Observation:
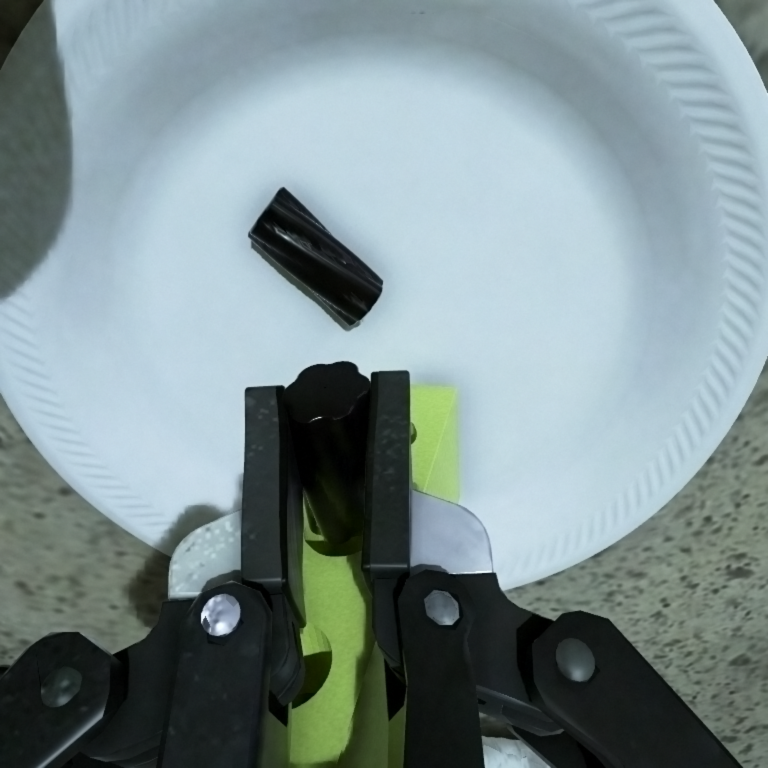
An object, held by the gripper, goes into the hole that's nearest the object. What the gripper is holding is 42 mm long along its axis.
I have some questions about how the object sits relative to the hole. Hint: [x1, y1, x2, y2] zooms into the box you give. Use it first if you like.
[160, 260, 540, 640]
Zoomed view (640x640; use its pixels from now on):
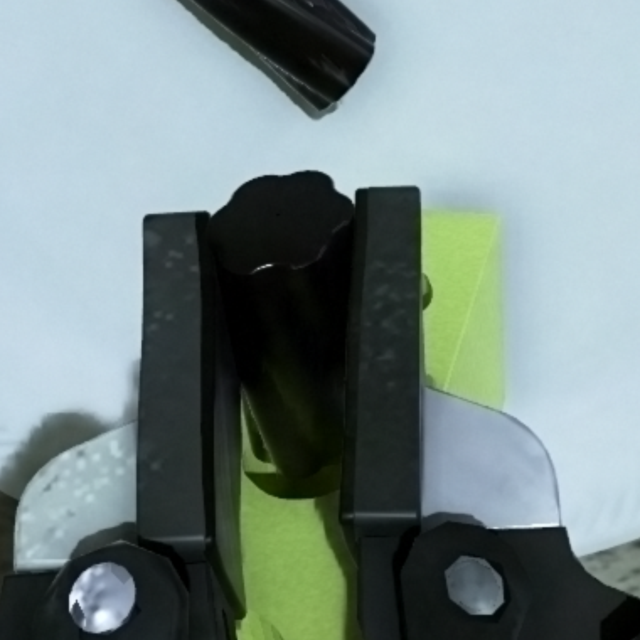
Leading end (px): [310, 430]
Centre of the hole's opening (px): [309, 446]
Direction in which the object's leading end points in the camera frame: [0.05, 0.71, 0.70]
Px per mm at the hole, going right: 7.4
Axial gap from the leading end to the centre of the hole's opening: 3 mm
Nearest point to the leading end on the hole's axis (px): [306, 430]
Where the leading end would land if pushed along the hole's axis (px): [312, 446]
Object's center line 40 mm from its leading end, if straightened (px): [266, 174]
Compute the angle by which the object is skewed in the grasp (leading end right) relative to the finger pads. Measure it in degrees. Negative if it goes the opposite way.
2
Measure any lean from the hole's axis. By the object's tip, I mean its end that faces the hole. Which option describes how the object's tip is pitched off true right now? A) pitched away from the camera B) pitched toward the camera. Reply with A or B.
A
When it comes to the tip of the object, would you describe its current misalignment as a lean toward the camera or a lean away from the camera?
Away
